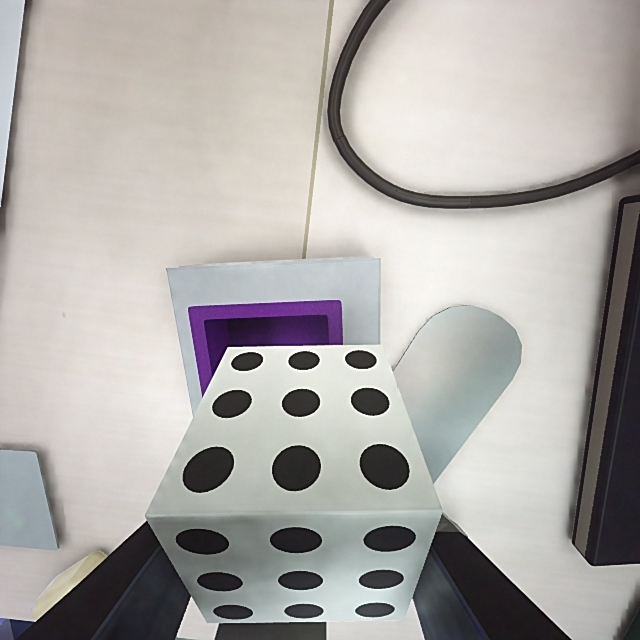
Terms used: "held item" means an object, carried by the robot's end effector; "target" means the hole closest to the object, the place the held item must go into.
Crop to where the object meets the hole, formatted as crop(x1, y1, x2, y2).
crop(170, 190, 550, 570)
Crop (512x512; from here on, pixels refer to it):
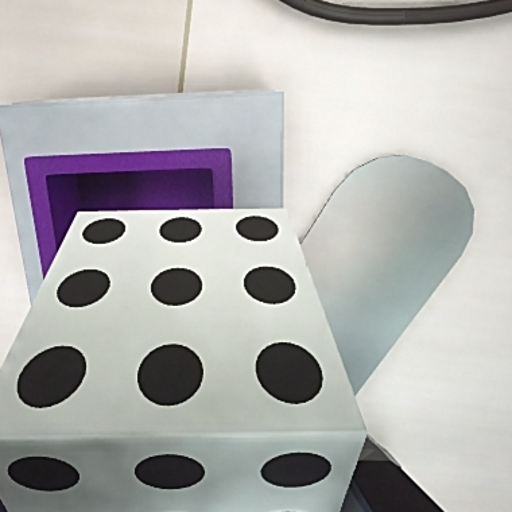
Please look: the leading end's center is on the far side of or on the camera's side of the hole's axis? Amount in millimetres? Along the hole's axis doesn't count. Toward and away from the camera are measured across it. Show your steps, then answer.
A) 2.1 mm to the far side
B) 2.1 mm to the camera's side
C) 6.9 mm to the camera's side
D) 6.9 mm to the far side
Leading end at (185, 285), hole at (135, 248)
Gap along the axis ≈ 28.3 mm
Pushed straight in, it lands at (190, 245)
Its miss has a component of 16.8 px towards the camera
Scale that way ≈ 2.43 px/mm
Offset = 16.8 / 2.43 = 6.9 mm
=> C
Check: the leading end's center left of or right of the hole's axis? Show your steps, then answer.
Leading end at (185, 285), hole at (135, 248)
Gap along the axis ≈ 28.3 mm
Pushed straight in, it lands at (190, 245)
Its miss has a component of 51.8 px right
Scale that way ≈ 2.65 px/mm
Offset = 51.8 / 2.65 = 19.5 mm
=> Right
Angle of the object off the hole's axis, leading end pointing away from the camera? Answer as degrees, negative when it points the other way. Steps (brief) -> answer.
Leading end at (185, 285)
50 mm back along its center line: (177, 479)
If it were straight, that would be at (169, 434)
The difference has a component of 50.5 px away from the camera
At about 4.31 px/mm, that's 50.5 / 4.31 = 11.7 mm
Its rear end leans asin(11.7 / 50) = 14° that way, so its leading end points towards the camera
=> -14
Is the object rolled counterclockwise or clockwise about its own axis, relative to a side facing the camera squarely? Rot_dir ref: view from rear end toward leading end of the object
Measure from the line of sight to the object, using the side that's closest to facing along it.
Counterclockwise
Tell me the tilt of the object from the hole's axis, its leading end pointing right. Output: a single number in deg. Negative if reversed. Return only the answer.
-5
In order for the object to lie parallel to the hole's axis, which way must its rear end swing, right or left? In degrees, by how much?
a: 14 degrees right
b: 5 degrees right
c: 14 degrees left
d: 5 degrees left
d
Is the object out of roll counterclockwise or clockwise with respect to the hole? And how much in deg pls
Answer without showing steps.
Clockwise, 2 degrees
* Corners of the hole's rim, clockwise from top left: (44, 174), (212, 167), (218, 316), (67, 321)
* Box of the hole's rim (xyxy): [44, 167, 218, 321]
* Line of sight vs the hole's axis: 27 degrees
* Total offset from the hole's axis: 20.8 mm
